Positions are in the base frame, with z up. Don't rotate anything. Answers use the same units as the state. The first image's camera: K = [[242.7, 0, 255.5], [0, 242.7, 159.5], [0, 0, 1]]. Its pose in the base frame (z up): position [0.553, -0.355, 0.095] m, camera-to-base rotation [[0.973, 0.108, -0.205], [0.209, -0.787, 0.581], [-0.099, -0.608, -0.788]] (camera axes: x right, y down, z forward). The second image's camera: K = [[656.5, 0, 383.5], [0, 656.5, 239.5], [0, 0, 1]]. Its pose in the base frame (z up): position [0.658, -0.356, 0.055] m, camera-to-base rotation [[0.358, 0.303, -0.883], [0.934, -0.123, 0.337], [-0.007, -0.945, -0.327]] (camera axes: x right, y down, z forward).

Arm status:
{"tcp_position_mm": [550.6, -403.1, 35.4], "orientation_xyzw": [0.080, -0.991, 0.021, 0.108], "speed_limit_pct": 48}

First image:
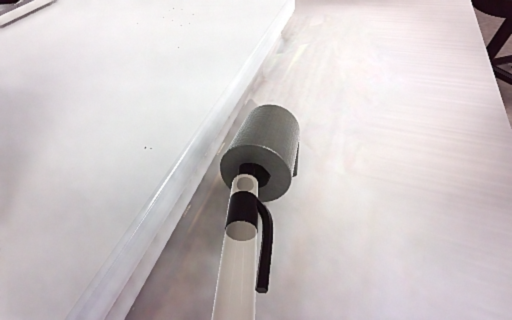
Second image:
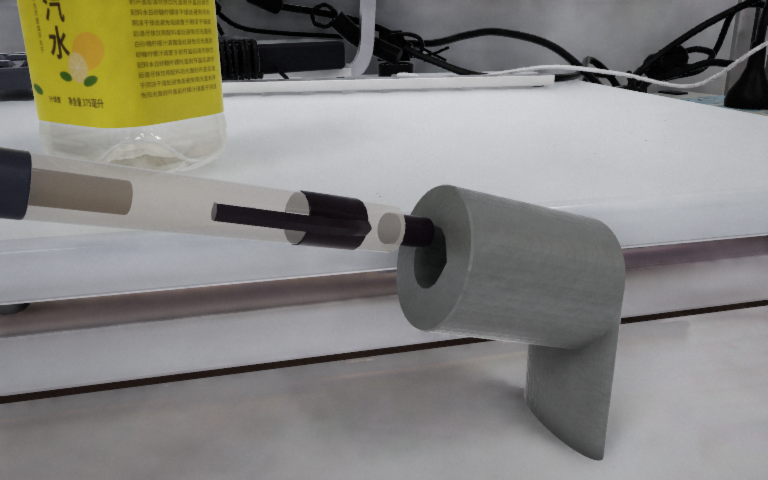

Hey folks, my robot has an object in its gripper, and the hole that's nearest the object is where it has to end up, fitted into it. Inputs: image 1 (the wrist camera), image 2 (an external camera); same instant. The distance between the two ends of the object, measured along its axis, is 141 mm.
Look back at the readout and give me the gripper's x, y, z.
[550.6, -403.1, 35.4]
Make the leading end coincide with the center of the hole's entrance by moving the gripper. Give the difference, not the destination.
[3.1, -0.1, -4.8]
